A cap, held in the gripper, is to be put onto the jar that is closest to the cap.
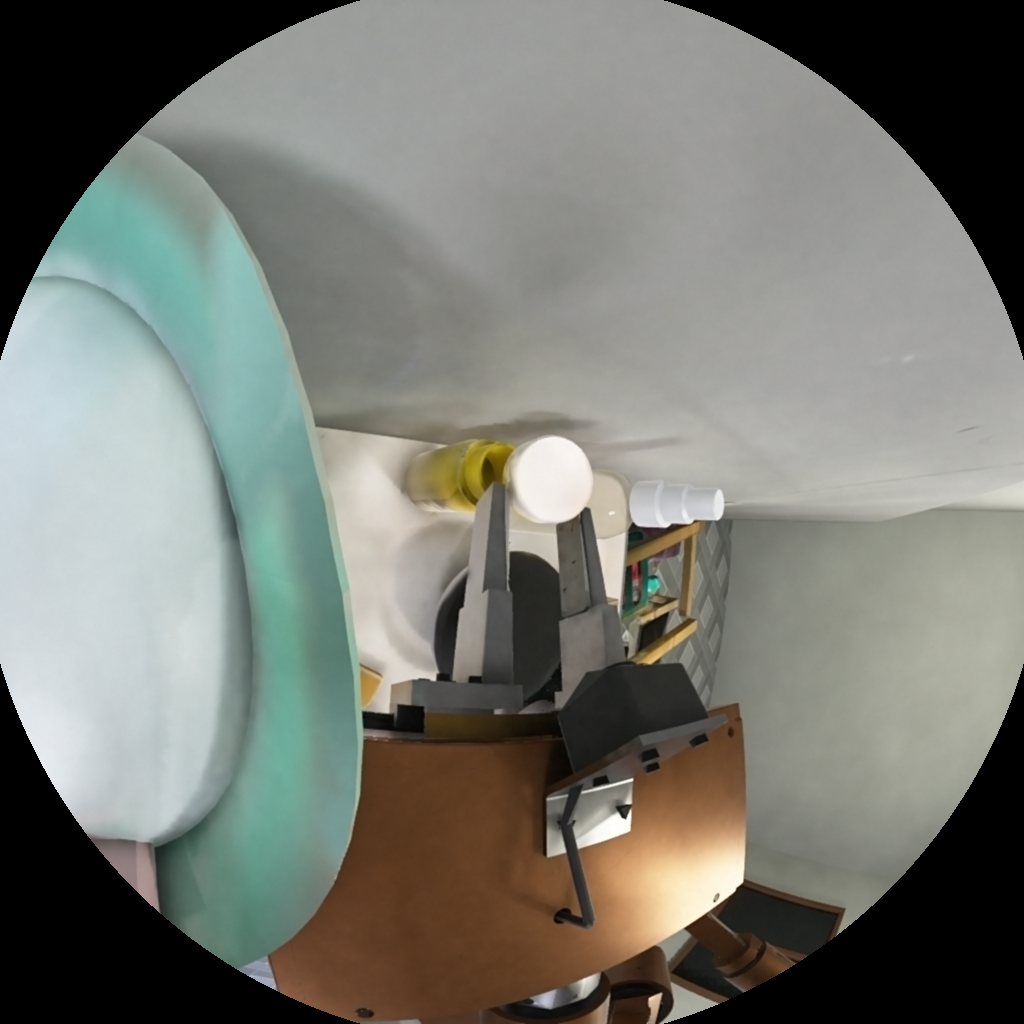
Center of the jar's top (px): (503, 472)

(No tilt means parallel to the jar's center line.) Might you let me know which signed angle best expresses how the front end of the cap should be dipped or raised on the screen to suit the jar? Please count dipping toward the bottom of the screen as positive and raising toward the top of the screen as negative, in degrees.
-3.2°

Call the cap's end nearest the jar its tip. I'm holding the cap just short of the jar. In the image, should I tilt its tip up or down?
Up
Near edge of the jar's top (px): (478, 474)
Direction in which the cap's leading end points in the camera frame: [-0.33, 0.00, 0.94]
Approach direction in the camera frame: [-0.62, -0.01, 0.79]
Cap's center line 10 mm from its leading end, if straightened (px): (559, 480)

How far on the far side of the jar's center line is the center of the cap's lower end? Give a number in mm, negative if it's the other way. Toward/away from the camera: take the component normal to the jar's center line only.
0.2

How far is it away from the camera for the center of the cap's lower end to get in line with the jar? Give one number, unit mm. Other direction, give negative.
-0.2
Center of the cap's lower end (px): (540, 481)
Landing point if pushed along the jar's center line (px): (505, 484)
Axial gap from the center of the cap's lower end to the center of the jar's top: 22.3 mm
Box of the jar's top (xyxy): [478, 442, 526, 502]

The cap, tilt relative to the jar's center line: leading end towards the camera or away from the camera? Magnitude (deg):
Away, 18.6 degrees

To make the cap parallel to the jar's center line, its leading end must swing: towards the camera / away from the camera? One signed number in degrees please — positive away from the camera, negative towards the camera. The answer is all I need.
-18.6
